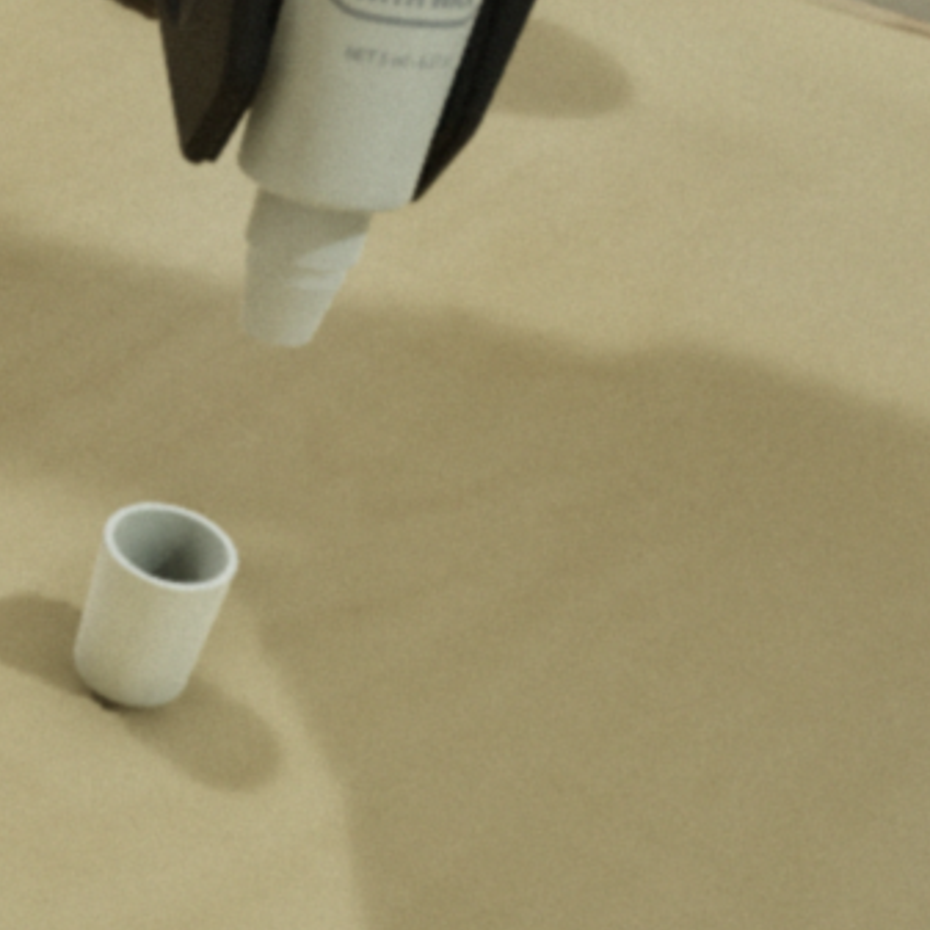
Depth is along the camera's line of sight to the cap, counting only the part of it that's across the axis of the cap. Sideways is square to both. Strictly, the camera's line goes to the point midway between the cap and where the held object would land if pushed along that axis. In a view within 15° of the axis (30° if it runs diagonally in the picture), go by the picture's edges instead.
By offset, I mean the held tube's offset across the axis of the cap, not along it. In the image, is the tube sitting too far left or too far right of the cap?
Right
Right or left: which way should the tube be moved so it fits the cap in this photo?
left
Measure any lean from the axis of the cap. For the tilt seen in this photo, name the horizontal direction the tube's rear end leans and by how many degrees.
Left, 2°
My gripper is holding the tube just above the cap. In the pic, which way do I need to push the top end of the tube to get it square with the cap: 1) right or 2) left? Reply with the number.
1
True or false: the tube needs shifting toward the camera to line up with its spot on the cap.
False
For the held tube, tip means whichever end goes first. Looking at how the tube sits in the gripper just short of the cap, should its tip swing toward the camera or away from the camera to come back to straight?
Its tip should swing 5° away from the camera.
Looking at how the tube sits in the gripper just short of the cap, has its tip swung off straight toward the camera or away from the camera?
Its tip has swung 5° toward the camera.
